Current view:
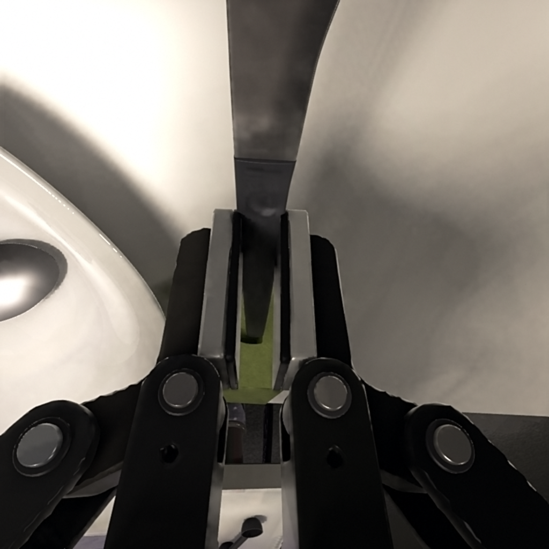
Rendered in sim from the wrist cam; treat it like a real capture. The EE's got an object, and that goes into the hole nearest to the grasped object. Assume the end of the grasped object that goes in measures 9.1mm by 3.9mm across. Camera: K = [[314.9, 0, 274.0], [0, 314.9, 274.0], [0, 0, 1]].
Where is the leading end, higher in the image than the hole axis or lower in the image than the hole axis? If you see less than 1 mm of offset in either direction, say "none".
none
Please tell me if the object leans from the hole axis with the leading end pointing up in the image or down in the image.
up
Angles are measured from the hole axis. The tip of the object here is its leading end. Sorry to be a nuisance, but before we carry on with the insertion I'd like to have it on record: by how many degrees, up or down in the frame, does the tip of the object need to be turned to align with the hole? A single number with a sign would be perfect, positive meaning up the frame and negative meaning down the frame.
-6°
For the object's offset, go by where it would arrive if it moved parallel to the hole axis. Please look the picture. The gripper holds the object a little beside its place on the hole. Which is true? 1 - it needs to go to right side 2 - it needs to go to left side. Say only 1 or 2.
2
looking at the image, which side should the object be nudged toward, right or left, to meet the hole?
left
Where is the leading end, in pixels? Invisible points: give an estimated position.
[254, 334]
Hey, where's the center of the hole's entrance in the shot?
[250, 336]
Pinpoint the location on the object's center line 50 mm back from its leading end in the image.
[257, 292]
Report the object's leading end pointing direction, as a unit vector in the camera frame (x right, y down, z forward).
[-0.08, 0.47, 0.88]
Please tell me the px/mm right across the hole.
1.9
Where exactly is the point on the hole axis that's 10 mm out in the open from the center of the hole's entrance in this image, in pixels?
[254, 328]
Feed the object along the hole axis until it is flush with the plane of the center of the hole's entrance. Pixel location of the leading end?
[253, 337]
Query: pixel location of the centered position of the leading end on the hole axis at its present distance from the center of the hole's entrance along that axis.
[251, 333]
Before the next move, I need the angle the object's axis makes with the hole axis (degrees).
14 degrees
